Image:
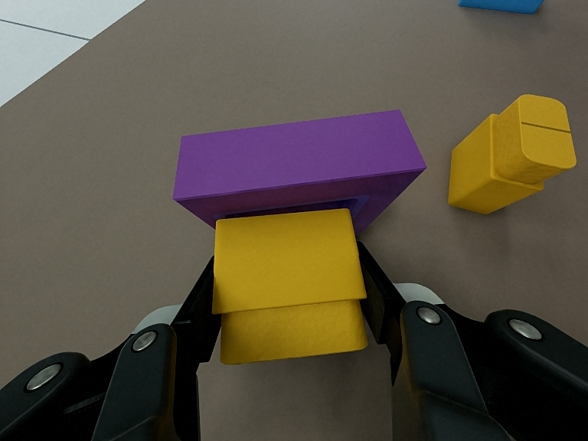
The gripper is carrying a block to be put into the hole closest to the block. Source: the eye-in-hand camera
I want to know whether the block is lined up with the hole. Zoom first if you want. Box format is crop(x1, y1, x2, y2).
crop(80, 110, 410, 440)
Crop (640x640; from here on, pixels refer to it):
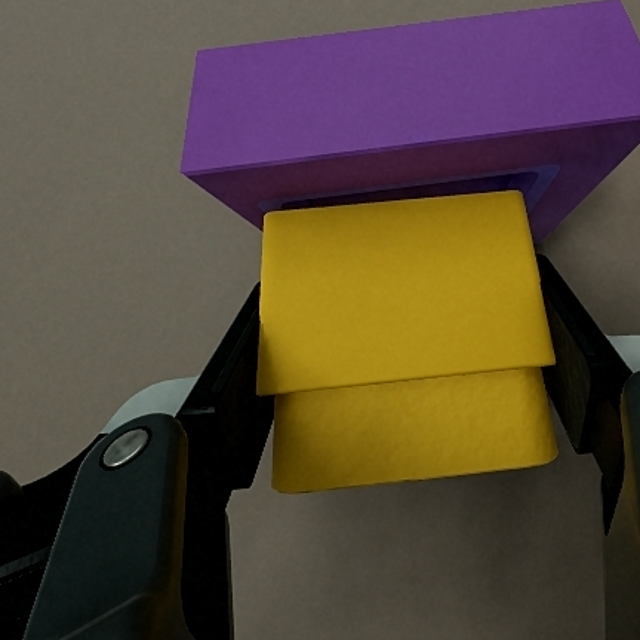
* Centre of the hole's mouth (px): (412, 211)
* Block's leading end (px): (397, 222)
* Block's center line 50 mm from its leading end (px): (414, 432)
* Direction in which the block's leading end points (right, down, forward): [-0.10, -0.93, 0.36]
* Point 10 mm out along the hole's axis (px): (417, 246)
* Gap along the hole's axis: 3 mm
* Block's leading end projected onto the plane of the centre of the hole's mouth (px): (396, 213)
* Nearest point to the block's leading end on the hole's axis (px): (413, 220)

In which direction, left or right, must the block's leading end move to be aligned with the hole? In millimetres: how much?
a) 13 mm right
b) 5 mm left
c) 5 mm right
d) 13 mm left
c

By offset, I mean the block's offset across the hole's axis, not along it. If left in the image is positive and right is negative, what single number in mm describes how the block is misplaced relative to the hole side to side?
+5 mm

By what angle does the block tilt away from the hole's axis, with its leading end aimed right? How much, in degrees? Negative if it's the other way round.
1
